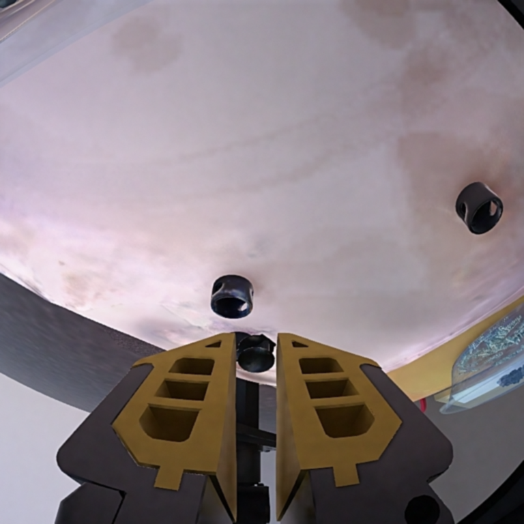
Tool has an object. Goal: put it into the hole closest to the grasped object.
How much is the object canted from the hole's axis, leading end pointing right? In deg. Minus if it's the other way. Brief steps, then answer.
Leading end at [256, 346]
10 mm back along its center line: [256, 367]
If it were straight, that would be at [255, 371]
The difference has a component of 0.2 px left
At about 2.87 px/mm, that's 0.2 / 2.87 = 0.1 mm
Its rear end leans asin(0.1 / 10) = 1° that way, so its leading end points right
Final answer: 1

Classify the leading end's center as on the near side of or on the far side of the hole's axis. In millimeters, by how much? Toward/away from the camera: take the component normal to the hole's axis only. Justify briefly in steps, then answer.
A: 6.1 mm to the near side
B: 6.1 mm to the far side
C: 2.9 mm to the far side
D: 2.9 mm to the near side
Leading end at [256, 346], hole at [231, 308]
Gap along the axis ≈ 12.9 mm
Pushed straight in, it lands at [256, 317]
Its miss has a component of 8.6 px to the far side
Scale that way ≈ 1.42 px/mm
Offset = 8.6 / 1.42 = 6.1 mm
Final answer: B

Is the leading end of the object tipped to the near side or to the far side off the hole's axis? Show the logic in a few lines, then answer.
If it were straight, the object would be seen about 63° from end-on
It's seen about 47° from end-on
Its rear end leans 63 - 47 = 16° to the near side, so its leading end points to the far side
Final answer: far side
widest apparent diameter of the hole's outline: 35 px
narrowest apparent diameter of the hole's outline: 20 px
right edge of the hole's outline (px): [249, 309]
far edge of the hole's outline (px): [231, 317]
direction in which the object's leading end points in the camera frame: [-0.01, -0.49, 0.87]
